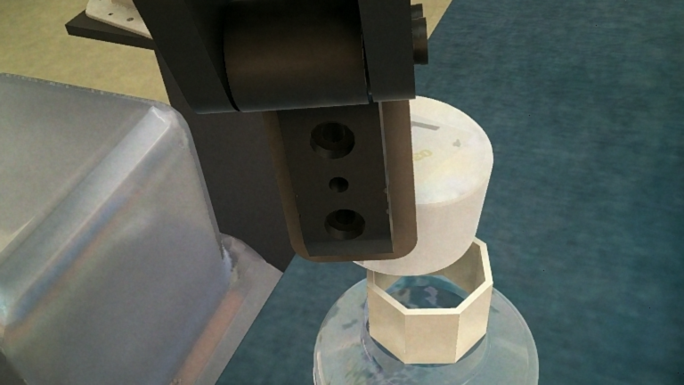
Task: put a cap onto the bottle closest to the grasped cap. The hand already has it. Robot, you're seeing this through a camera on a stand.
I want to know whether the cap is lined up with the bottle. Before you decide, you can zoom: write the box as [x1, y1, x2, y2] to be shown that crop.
[270, 95, 560, 385]
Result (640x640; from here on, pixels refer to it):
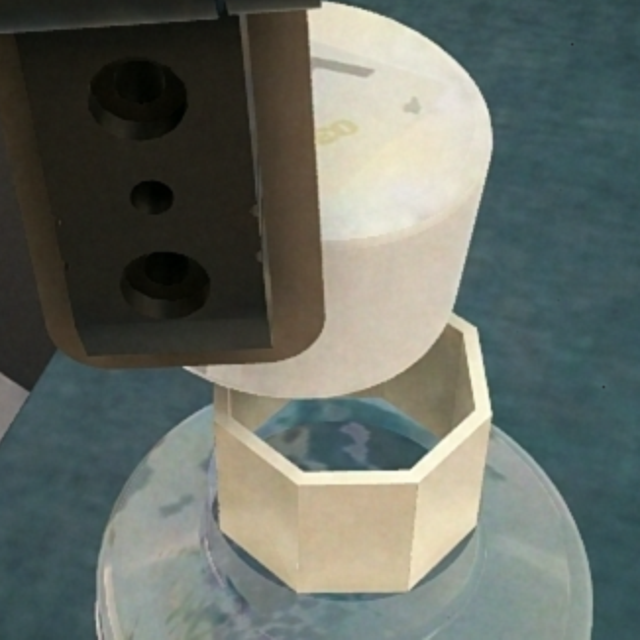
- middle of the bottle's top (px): (348, 373)
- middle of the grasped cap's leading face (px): (282, 273)
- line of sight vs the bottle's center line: 41°
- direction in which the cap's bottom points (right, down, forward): [-0.03, 0.72, 0.69]
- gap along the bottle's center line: 5 mm
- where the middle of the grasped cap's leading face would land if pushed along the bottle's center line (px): (283, 308)
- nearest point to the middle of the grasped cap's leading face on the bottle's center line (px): (348, 338)
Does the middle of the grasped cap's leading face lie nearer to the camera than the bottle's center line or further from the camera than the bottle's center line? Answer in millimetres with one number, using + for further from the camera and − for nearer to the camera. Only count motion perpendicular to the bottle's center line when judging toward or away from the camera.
8
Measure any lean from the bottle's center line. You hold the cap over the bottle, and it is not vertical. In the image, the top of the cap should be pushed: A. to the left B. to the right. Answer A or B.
A
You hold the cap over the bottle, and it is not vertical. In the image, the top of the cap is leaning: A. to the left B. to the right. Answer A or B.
B
